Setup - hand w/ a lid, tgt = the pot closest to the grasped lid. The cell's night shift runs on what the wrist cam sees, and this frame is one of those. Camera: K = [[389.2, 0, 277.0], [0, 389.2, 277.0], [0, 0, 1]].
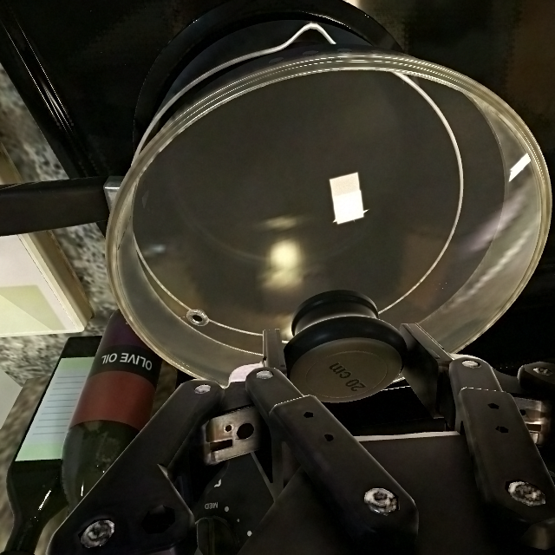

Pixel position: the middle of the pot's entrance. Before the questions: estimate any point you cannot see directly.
(296, 230)
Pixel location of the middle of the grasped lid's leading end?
(318, 249)
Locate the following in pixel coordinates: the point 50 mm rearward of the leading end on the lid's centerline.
(333, 318)
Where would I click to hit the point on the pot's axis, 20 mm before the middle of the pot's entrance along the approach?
(299, 249)
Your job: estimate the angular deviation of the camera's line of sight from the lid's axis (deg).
40°
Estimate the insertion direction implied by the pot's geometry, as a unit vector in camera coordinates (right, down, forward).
[-0.05, -0.66, 0.75]
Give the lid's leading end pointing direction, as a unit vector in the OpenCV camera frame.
[-0.06, -0.68, 0.73]
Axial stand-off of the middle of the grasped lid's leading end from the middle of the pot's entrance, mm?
34.5 mm
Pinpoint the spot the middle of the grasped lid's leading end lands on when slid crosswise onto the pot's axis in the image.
(301, 265)
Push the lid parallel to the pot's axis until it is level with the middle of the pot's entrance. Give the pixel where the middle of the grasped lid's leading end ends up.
(310, 215)
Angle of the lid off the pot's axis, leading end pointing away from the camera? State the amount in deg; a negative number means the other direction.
-2
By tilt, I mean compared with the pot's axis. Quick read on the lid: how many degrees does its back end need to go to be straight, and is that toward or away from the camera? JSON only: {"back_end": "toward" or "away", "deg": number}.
{"back_end": "toward", "deg": 2}
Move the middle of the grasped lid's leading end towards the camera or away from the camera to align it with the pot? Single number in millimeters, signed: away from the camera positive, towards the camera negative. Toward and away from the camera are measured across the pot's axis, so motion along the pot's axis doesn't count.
9.1
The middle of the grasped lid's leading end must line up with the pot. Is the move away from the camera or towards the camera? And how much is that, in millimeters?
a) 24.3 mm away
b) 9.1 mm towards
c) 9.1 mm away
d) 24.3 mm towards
c
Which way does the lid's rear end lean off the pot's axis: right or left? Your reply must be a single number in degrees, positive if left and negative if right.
0
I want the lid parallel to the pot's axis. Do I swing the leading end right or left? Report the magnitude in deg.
0°
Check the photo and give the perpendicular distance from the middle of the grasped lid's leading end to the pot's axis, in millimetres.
14.1 mm
